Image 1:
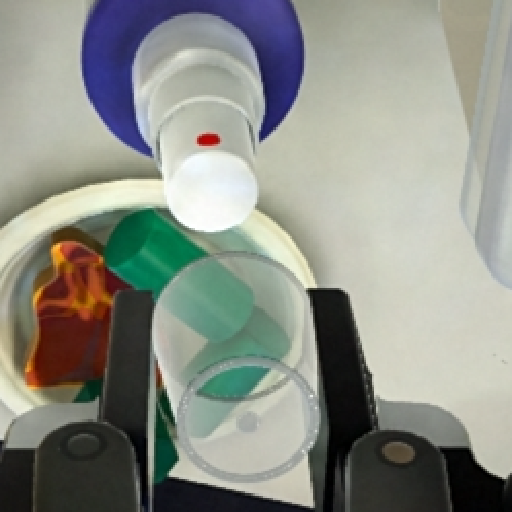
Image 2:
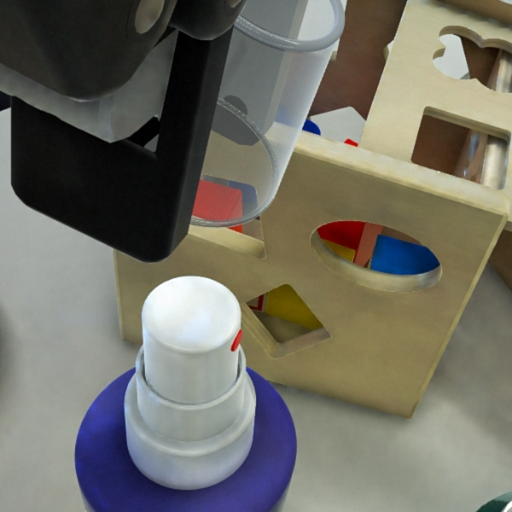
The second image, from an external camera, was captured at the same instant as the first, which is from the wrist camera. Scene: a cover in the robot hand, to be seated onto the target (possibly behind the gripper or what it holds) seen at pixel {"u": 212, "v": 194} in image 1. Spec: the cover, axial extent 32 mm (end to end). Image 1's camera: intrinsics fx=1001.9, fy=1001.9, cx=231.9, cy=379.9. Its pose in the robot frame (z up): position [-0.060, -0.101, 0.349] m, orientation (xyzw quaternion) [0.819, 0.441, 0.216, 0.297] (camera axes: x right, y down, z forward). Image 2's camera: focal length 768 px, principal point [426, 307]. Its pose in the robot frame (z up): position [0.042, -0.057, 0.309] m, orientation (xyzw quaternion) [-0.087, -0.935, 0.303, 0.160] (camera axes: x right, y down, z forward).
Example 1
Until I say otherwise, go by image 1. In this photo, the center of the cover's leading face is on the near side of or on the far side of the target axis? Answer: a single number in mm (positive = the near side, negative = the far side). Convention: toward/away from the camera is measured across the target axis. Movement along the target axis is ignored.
-0.3
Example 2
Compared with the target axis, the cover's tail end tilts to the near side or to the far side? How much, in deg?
near side, 17°
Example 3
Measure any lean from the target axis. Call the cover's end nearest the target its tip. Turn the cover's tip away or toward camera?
toward
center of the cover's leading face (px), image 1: [233, 328]
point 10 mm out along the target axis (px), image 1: [217, 224]
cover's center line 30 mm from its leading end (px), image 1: [247, 418]
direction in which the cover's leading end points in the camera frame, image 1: [-0.06, -0.44, 0.89]
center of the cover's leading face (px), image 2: [193, 155]
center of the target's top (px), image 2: [192, 311]
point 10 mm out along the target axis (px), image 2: [193, 277]
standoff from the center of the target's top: 38.6 mm
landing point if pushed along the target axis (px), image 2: [190, 311]
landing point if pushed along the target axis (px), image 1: [214, 195]
